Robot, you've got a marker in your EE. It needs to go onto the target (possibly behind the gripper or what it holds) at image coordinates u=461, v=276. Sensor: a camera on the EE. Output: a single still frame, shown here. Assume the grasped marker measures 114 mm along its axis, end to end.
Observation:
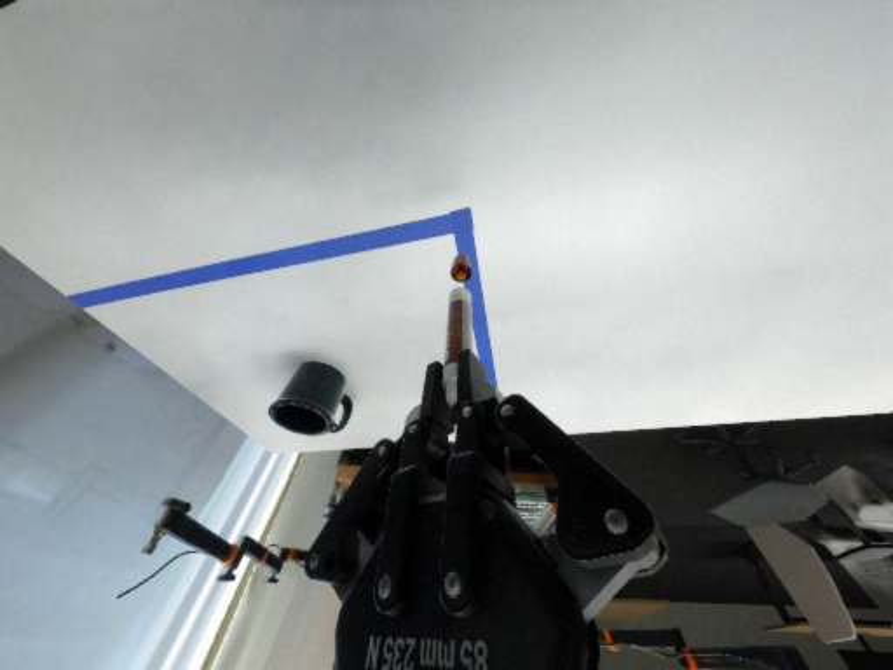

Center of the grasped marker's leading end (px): (460, 296)
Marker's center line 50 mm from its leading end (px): (459, 337)
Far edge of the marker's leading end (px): (460, 305)
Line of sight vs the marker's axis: 33°
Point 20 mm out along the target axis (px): (460, 288)
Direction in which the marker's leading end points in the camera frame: [0.05, -0.65, 0.76]

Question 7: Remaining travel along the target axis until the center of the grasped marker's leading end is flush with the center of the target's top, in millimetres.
Unclear at this size: probably 17 to 43 mm. A closer look would help.
